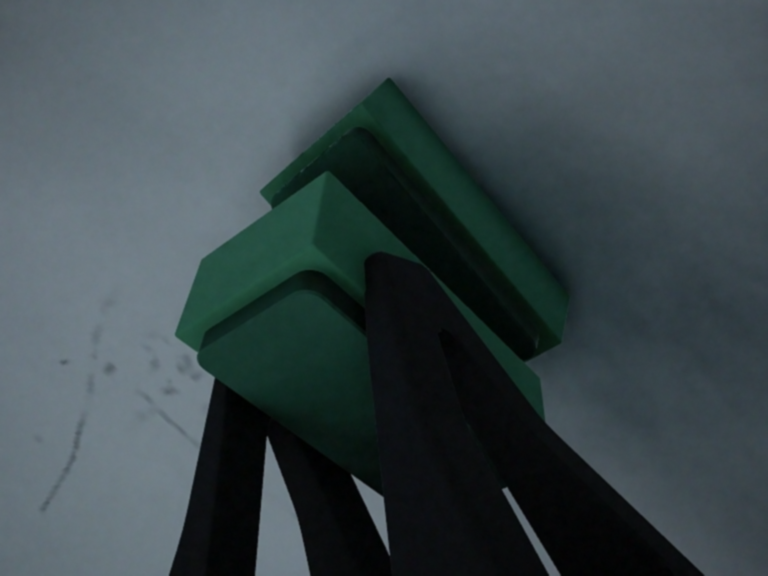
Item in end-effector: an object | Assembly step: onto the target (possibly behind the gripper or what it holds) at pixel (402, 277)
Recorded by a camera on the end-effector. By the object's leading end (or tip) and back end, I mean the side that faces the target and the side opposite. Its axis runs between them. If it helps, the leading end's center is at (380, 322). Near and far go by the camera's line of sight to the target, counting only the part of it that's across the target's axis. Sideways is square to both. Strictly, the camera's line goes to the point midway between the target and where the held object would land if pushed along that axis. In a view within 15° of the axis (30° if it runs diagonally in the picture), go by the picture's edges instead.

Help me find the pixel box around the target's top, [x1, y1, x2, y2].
[261, 125, 544, 406]
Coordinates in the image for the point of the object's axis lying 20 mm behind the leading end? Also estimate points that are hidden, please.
(373, 404)
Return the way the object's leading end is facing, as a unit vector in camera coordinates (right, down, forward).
[0.06, -0.67, 0.74]
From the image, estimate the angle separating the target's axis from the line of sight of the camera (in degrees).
33.1 degrees
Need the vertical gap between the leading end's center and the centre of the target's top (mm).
13 mm
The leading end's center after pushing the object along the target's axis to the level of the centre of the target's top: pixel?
(399, 288)
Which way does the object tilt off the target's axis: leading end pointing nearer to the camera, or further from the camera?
Nearer
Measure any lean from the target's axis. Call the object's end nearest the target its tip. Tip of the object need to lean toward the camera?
No
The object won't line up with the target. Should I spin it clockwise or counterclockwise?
Spin it 4.8° counterclockwise.
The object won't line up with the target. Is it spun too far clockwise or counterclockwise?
It's spun 4.8° too far clockwise.
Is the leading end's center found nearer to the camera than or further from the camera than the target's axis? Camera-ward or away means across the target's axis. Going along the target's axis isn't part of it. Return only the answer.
Further
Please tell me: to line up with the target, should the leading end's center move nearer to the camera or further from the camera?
Nearer
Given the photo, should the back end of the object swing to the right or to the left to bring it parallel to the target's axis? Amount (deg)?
Left, 17.2 degrees
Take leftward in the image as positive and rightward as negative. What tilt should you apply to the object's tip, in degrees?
-17.2°
